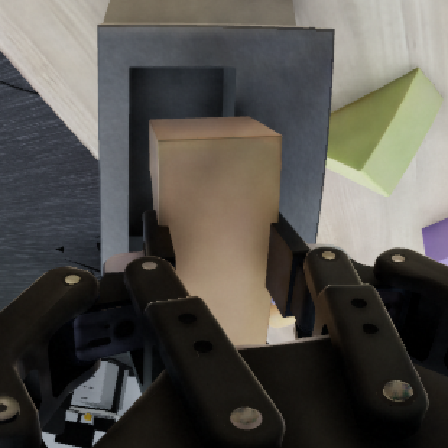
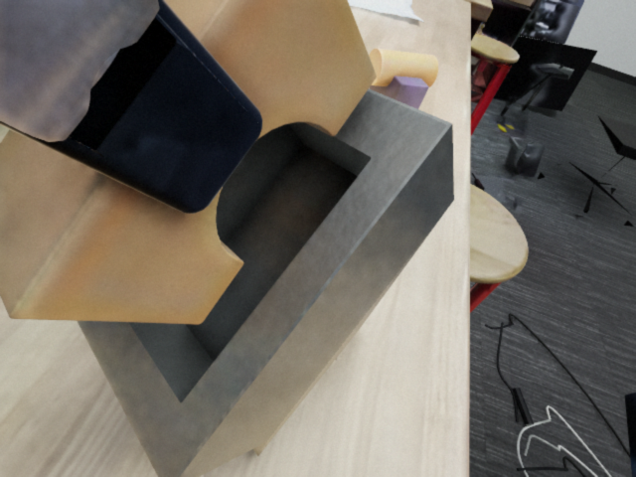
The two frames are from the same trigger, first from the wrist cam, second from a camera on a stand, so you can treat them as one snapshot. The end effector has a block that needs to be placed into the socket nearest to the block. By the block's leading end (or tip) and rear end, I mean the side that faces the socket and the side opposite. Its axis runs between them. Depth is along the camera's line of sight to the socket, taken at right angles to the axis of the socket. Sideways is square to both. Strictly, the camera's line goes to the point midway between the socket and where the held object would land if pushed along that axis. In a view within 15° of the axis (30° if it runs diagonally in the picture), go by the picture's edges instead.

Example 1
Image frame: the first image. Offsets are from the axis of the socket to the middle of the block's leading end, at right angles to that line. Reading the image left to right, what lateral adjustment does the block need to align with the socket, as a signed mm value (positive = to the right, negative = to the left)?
-1 mm

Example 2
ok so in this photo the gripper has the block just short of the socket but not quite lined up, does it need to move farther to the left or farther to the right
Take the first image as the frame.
farther to the left

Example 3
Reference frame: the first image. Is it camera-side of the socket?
No.

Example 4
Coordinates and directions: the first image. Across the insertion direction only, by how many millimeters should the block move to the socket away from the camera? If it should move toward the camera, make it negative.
-18 mm

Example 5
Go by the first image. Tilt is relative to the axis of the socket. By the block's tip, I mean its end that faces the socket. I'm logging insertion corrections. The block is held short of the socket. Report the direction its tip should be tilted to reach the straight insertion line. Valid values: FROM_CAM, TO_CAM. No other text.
TO_CAM

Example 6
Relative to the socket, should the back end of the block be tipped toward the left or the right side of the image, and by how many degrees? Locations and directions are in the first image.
Toward the left side, 2 degrees
